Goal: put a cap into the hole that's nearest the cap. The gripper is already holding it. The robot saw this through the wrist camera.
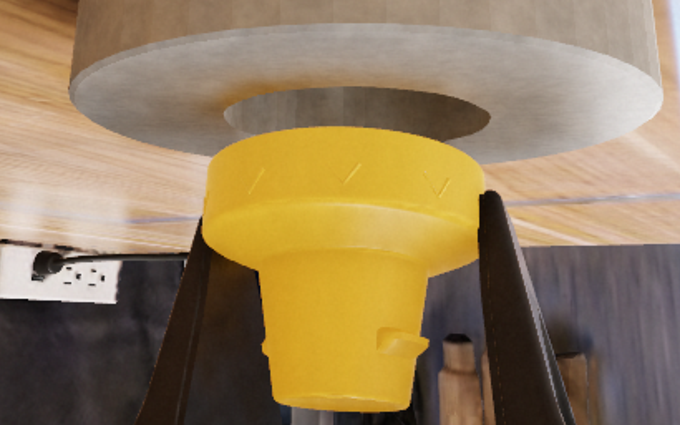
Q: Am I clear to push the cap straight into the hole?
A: Not yet. Swing the cap's rear end 10° farther from the camera, pivoting on its leading end. Shift the cap 1.7 mm right and 11.0 mm farther from the camera. Then slide it straight in.

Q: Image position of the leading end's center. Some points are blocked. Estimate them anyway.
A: [343, 179]

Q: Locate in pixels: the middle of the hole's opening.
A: [354, 121]

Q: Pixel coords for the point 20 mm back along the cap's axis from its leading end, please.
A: [341, 320]

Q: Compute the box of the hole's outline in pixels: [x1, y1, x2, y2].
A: [223, 86, 489, 147]

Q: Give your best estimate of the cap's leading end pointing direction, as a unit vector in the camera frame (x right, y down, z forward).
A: [0.06, -0.87, 0.48]

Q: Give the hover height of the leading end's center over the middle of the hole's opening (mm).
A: 11.4

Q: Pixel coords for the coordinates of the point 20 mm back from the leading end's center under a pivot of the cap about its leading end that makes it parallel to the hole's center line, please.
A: [342, 322]

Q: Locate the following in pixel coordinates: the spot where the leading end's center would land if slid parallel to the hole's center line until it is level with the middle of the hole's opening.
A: [344, 105]
